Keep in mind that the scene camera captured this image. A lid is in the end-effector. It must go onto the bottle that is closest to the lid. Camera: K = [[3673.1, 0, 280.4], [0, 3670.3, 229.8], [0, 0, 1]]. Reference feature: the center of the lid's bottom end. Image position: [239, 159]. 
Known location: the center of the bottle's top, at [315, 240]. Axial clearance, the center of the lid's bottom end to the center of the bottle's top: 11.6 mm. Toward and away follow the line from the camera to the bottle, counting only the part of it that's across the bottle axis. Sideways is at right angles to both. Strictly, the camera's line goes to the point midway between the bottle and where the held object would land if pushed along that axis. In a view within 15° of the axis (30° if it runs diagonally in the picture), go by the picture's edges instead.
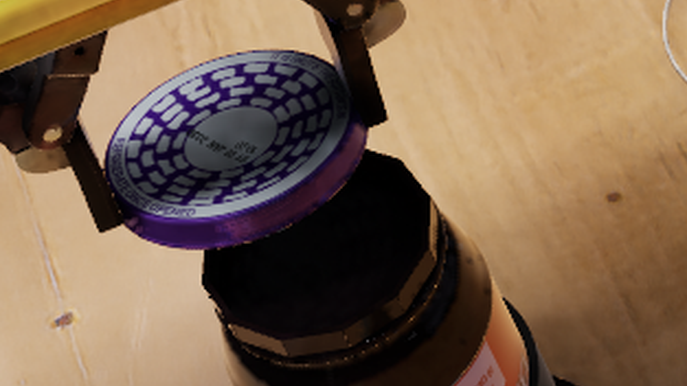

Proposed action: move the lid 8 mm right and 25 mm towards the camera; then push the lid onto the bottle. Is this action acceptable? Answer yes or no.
No. Tilt the lid's top 5° left and 10° towards the camera, pivoting on its leading end. Then make that move, and slide it straight on.

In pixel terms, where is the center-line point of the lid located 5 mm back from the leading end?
[233, 144]

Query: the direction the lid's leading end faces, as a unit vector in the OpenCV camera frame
[0.28, 0.74, 0.61]

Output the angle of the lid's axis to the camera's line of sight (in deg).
53

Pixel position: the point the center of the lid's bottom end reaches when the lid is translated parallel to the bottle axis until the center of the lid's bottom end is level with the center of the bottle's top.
[253, 187]

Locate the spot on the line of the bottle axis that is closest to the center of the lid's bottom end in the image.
[301, 212]

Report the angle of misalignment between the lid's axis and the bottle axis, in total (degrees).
11
